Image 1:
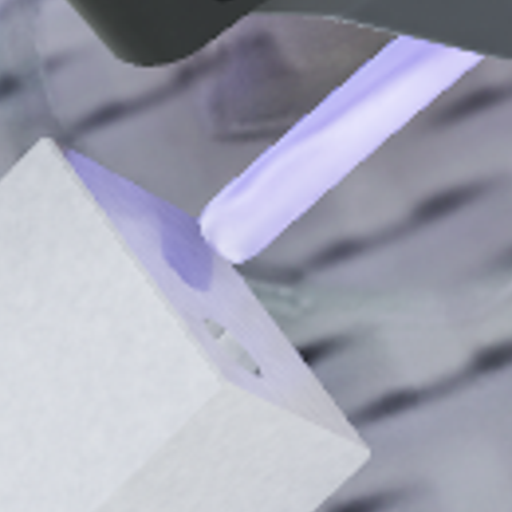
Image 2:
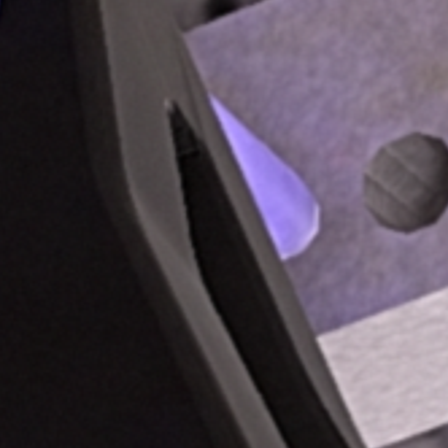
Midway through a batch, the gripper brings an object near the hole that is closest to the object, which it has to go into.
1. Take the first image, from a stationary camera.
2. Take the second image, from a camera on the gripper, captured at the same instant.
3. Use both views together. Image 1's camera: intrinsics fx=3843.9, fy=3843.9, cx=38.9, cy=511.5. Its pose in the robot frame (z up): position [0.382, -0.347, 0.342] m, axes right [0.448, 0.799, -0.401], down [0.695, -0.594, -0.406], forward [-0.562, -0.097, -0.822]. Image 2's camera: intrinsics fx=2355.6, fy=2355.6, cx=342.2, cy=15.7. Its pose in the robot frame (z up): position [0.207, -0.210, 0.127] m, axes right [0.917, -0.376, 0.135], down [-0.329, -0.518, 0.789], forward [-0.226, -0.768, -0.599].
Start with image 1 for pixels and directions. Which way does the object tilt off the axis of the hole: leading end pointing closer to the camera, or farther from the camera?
closer

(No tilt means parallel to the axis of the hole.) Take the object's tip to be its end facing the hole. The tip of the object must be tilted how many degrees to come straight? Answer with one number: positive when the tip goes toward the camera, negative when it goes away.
-4°

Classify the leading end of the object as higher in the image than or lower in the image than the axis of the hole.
higher

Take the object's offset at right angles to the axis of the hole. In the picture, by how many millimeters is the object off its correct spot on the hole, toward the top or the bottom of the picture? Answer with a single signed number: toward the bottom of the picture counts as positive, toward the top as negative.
-8.5 mm

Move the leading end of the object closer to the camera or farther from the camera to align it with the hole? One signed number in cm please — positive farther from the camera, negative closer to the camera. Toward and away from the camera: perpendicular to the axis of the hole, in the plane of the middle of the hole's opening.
-0.39

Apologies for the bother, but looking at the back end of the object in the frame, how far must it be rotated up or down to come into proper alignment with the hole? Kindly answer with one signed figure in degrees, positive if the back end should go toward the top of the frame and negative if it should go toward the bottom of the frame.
+5°

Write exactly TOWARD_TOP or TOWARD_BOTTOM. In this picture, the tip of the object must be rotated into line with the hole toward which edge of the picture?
TOWARD_BOTTOM
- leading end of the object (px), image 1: [212, 246]
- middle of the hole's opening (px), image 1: [232, 347]
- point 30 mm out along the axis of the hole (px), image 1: [449, 134]
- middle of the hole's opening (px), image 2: [411, 182]
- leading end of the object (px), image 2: [286, 226]
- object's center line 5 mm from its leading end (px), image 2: [262, 203]
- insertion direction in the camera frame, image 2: [0.33, 0.32, 0.89]
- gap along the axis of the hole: 0.48 cm
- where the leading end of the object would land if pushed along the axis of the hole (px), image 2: [308, 241]
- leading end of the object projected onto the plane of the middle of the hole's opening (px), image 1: [178, 279]
